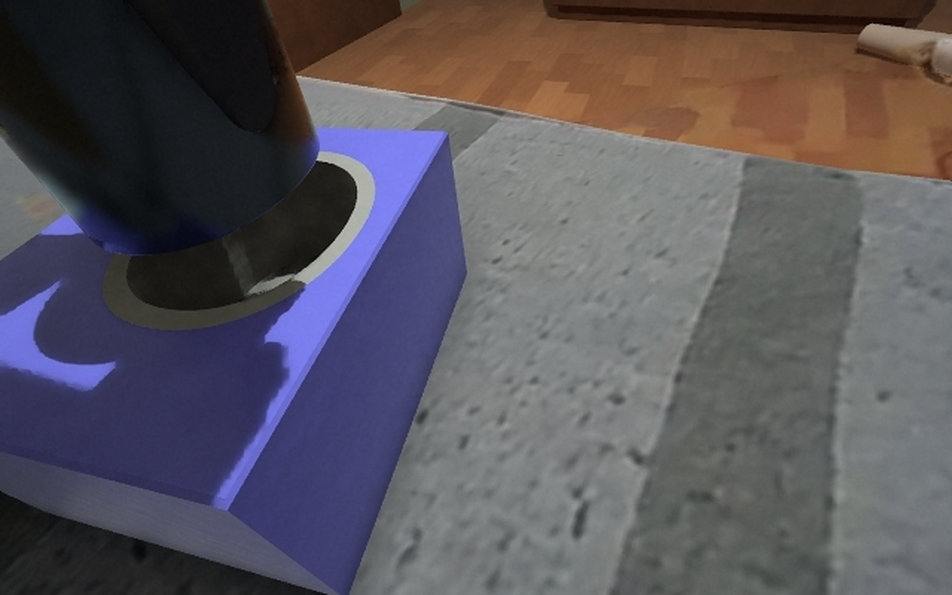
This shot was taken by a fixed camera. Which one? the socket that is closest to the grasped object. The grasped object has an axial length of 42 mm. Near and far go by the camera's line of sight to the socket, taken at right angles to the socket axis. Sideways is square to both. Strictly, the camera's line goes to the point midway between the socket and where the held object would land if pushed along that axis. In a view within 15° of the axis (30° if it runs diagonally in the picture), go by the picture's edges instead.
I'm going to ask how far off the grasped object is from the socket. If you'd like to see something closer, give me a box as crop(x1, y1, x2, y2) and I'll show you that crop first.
crop(60, 10, 490, 440)
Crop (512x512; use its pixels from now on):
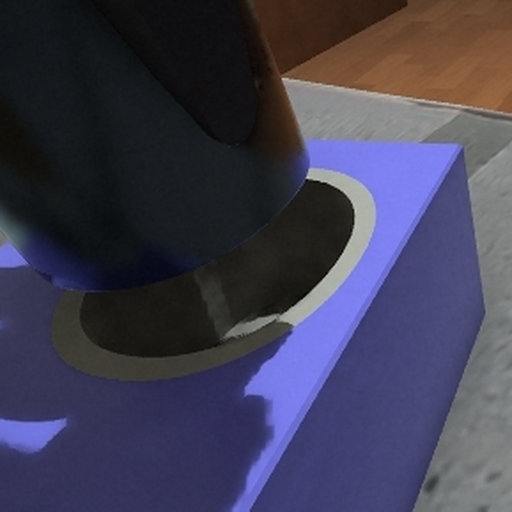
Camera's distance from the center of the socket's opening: 8.7 cm
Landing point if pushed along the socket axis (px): [214, 252]
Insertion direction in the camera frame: [0.08, 0.69, 0.72]
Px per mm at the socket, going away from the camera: 3.7
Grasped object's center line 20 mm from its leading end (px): [86, 29]
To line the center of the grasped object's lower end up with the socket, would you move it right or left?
Right
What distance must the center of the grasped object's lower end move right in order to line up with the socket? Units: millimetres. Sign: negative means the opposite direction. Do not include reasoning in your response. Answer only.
1.5
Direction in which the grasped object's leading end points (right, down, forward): [0.10, 0.69, 0.72]
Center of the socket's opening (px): [227, 251]
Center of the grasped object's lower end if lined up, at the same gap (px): [197, 196]
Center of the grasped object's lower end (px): [184, 198]
